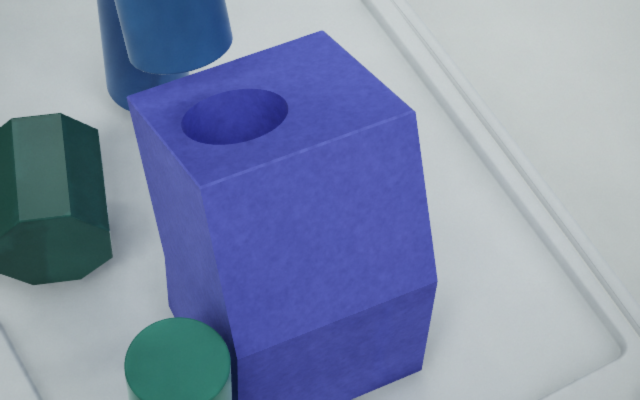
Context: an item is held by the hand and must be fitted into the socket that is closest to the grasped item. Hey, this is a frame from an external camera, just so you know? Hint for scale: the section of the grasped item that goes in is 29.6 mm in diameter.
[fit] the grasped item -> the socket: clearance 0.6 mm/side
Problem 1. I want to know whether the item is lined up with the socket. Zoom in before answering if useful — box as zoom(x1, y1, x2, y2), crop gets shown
zoom(30, 0, 340, 310)
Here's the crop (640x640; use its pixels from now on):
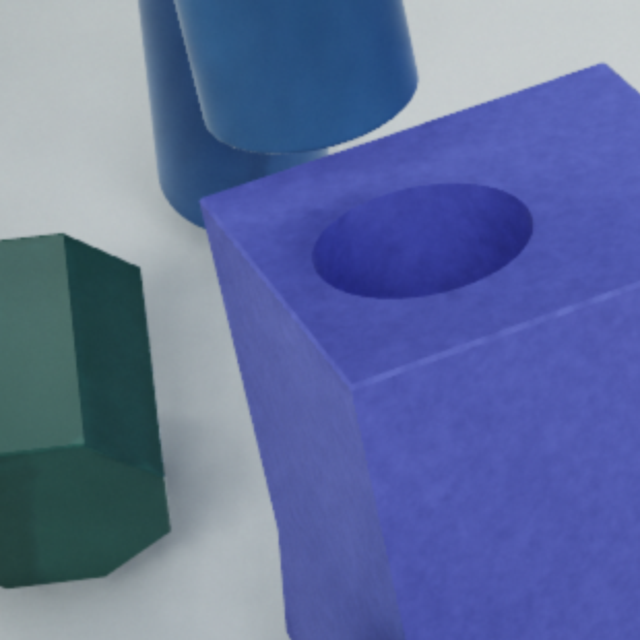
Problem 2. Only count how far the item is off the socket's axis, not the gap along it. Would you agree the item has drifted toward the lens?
No
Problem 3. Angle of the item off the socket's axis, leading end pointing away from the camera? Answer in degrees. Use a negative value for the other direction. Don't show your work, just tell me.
1
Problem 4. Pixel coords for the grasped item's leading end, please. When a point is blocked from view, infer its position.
(312,100)
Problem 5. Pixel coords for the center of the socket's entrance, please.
(422,239)
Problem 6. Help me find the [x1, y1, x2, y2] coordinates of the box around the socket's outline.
[313, 183, 533, 298]
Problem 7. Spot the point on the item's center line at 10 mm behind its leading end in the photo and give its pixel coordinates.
(297,35)
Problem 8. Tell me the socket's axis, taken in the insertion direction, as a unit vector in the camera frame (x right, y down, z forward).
[0.14, 0.83, 0.54]
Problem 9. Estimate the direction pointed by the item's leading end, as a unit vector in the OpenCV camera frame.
[0.15, 0.82, 0.56]
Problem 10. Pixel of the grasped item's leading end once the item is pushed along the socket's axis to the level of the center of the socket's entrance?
(339,230)
